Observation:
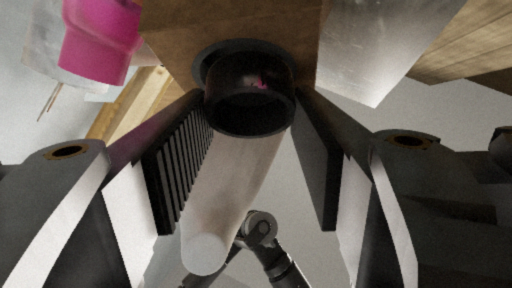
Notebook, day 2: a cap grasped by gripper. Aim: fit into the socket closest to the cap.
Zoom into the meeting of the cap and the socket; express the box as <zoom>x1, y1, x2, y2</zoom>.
<zoom>160, 0, 340, 180</zoom>
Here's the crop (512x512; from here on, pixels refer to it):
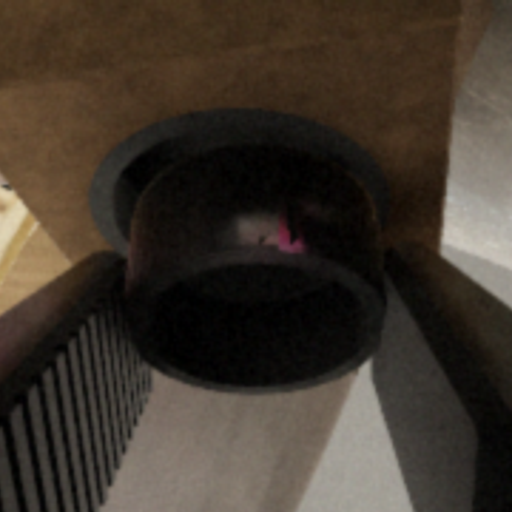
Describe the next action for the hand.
Tilt the cap's tail end 5.9° away from the camera, pivoting on its leading end. Move the cap 0.002 m left and 0.002 m away from the camera. Then slide it straight in.
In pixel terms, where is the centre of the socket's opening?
[241, 216]
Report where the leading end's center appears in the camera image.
[255, 231]
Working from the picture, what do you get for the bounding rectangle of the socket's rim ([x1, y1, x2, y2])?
[111, 126, 369, 281]
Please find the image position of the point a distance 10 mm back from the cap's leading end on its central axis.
[256, 287]
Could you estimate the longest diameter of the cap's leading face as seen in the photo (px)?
244
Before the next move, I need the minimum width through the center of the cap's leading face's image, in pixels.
163
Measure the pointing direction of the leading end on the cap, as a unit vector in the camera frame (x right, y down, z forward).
[-0.02, -0.89, 0.45]
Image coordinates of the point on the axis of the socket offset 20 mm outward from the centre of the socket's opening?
[241, 338]
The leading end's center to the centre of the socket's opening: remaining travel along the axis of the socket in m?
0.004 m
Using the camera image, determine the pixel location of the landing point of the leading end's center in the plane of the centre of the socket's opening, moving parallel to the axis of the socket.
[255, 208]
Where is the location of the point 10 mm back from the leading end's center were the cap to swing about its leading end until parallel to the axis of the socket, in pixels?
[256, 292]
